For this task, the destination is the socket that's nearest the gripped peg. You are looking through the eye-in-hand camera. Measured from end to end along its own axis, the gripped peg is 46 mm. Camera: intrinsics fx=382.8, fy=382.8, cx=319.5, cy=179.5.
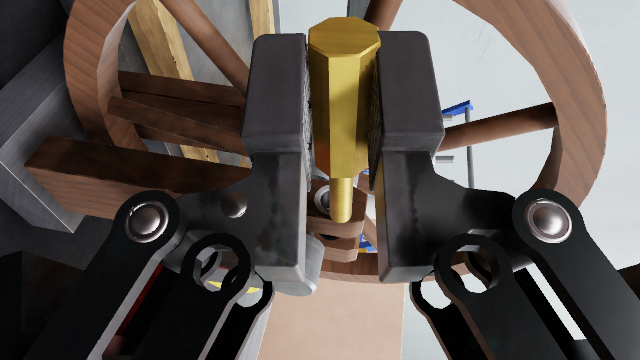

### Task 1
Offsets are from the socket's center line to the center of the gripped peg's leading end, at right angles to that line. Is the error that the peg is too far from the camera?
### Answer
No
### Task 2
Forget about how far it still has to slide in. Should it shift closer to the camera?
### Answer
No
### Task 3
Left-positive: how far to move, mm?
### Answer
2 mm
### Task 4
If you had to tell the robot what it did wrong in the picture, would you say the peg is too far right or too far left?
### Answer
I'd say it's too far right.
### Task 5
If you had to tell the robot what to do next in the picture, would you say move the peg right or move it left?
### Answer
I'd say move it left.
